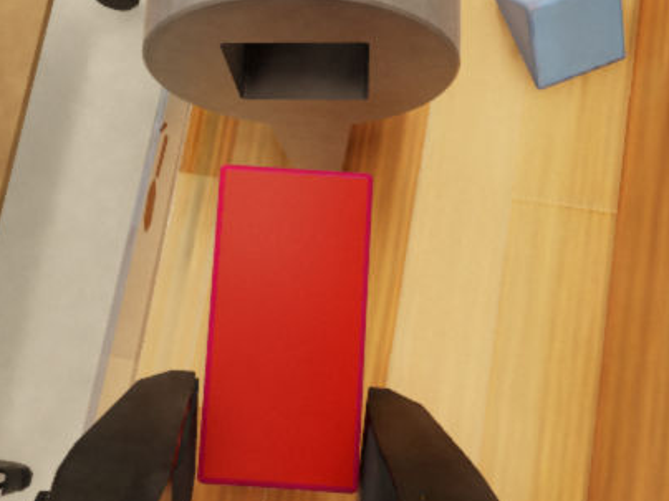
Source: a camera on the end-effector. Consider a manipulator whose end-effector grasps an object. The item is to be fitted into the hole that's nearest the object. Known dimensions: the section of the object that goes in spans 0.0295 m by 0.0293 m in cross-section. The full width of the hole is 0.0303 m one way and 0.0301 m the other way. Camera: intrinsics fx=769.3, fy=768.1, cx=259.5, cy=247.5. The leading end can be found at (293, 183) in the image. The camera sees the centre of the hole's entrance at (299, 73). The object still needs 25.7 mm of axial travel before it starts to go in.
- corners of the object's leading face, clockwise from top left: (220, 162), (374, 172), (355, 200), (226, 192)
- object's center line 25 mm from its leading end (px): (286, 302)
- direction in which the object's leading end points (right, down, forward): [0.07, -0.99, 0.12]
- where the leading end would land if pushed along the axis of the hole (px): (299, 68)
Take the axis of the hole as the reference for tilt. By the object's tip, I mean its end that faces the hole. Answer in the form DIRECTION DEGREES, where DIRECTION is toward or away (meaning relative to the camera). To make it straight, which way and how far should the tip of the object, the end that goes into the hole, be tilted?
away 3.7
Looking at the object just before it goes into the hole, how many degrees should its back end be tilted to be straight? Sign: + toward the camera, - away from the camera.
+3.7°
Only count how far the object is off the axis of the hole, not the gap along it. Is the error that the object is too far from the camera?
No
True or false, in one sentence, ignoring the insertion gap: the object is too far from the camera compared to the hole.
False, it is not too far from the camera.
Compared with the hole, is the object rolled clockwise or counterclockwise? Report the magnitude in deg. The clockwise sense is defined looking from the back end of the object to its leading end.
7.6 deg clockwise
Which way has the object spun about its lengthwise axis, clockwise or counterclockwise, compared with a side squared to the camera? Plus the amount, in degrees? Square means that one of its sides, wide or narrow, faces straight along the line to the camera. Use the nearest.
1.6 deg clockwise
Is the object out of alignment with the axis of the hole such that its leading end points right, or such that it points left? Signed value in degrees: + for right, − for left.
0.7
